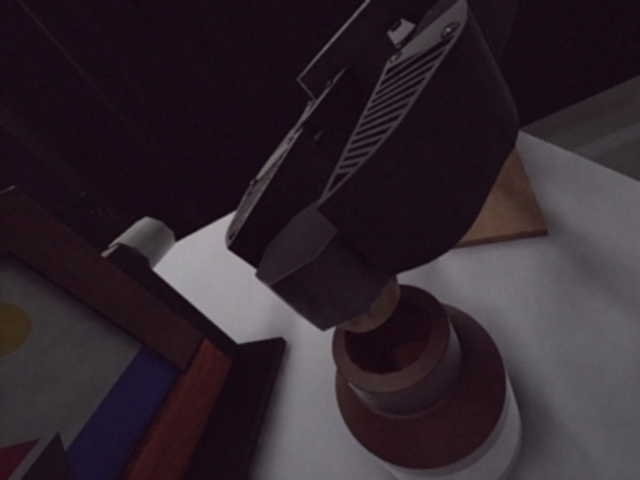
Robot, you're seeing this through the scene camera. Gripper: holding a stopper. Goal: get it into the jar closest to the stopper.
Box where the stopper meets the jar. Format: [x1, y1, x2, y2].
[230, 190, 500, 460]
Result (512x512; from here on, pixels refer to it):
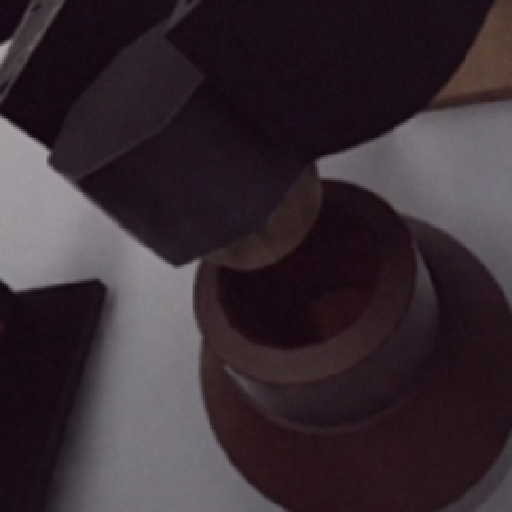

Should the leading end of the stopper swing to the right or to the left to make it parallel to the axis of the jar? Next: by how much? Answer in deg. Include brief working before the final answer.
Leading end at (265,213)
20 mm back along its center line: (181,125)
If it were straight, that would be at (204,118)
The difference has a component of 23.1 px to the left
At about 7.55 px/mm, that's 23.1 / 7.55 = 3.1 mm
Its rear end leans asin(3.1 / 20) = 9° that way, so its leading end points to the right
=> Left, 9°

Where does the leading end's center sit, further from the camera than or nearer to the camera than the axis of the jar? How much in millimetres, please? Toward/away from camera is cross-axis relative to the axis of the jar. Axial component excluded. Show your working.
Leading end at (265,213), jar at (293,265)
Gap along the axis ≈ 7.5 mm
Pushed straight in, it lands at (284,243)
Its miss has a component of 23.7 px further from the camera
Scale that way ≈ 5.35 px/mm
Offset = 23.7 / 5.35 = 4.4 mm
=> Further, 4.4 mm

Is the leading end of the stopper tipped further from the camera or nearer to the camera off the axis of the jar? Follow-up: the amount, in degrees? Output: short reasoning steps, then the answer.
If it were straight, the stopper would be seen about 45° from end-on
It's seen about 52° from end-on
Its rear end leans 52 - 45 = 7° further from the camera, so its leading end points nearer to the camera
=> Nearer, 7°

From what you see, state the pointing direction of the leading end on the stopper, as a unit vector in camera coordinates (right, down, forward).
[0.63, 0.68, 0.38]

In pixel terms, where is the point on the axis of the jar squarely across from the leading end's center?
(273,235)
